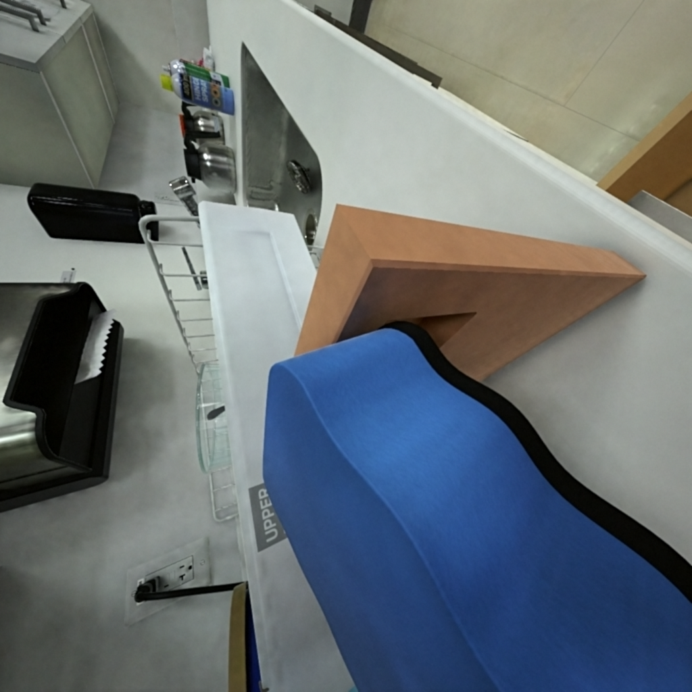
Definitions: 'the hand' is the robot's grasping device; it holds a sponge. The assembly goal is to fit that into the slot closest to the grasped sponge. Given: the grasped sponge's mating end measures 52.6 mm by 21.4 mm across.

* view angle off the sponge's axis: 70°
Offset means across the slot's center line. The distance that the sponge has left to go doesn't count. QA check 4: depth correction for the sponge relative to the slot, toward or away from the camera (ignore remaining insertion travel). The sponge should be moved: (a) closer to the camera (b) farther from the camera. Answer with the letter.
b
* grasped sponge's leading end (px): (311,412)
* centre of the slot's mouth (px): (379,380)
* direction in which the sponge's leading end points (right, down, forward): [-0.59, -0.66, 0.46]
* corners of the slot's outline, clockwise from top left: (386,319), (478,311), (376,407), (316,424)
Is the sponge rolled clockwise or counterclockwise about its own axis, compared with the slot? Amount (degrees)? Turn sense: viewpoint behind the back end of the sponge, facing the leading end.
clockwise, 1°
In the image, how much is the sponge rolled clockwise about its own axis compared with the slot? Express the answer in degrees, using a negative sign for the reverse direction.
1
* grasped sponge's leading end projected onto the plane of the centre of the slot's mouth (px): (303,384)
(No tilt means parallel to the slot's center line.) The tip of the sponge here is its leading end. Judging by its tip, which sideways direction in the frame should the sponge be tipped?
Right
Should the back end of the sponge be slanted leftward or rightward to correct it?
It should be slanted leftward.
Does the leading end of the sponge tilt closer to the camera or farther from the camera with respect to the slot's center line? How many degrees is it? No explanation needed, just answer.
farther, 2°
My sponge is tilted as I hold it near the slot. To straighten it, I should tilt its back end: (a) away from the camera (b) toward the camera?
a
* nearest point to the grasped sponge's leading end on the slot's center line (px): (389,401)
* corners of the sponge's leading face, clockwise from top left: (266,355), (385,317), (329,435), (261,478)
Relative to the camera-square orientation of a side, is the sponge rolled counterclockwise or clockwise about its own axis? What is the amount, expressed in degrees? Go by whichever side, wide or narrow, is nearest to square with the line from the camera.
clockwise, 23°
